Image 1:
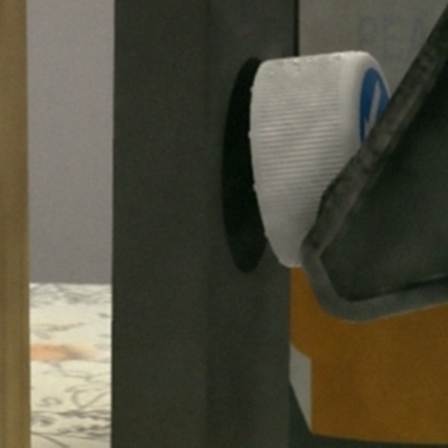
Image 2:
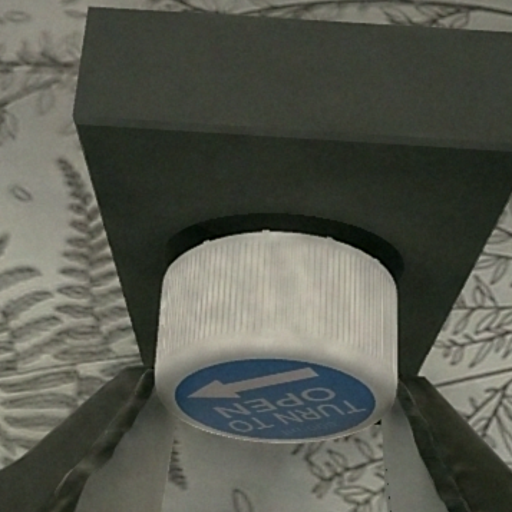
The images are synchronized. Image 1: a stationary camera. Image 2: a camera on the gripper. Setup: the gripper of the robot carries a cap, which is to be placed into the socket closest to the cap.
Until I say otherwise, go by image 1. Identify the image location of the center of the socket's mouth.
(250, 165)

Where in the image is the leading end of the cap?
(276, 164)

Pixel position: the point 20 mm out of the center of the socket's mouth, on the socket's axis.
(385, 170)

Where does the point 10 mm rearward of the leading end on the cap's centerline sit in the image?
(343, 156)

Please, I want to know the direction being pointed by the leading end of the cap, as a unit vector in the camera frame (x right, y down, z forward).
[-0.95, 0.11, 0.28]

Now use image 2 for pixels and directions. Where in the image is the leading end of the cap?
(279, 292)

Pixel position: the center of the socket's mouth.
(283, 264)

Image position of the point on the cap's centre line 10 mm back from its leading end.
(276, 361)

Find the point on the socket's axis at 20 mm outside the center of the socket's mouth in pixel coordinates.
(274, 412)

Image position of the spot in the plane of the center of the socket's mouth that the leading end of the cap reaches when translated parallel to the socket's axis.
(281, 263)

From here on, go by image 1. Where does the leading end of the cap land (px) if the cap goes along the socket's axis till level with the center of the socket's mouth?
(250, 163)

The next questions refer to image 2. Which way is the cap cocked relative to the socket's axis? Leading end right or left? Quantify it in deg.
1.1° left

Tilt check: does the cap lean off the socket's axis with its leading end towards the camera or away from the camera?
Away

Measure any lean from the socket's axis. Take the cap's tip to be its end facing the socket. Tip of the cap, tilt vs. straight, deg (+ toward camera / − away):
-8.2°

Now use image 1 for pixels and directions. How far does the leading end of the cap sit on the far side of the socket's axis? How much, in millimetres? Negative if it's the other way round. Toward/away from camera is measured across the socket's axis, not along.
-0.3

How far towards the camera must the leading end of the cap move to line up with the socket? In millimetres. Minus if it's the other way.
-0.3
